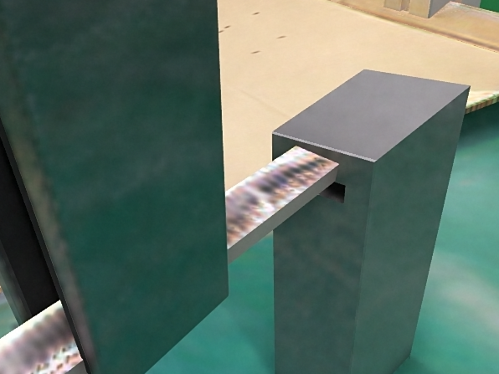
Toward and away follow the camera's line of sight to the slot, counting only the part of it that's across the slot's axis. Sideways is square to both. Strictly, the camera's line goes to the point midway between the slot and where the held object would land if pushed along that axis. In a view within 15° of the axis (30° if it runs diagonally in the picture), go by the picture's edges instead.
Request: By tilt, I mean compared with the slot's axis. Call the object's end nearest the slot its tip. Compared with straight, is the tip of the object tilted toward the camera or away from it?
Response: The tip is tilted 6° away from the camera.
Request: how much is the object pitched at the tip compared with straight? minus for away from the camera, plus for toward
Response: -6°
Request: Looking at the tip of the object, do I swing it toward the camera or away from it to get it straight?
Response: Toward
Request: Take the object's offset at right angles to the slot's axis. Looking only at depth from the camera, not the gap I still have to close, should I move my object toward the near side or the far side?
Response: Toward the far side.
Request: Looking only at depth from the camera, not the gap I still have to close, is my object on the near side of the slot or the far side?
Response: It's on the near side.
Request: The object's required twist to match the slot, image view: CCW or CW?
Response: CCW
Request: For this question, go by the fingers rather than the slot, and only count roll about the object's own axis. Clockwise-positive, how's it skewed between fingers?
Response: +6°
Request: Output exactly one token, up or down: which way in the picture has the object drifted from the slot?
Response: up
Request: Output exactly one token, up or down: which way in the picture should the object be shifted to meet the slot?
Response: down
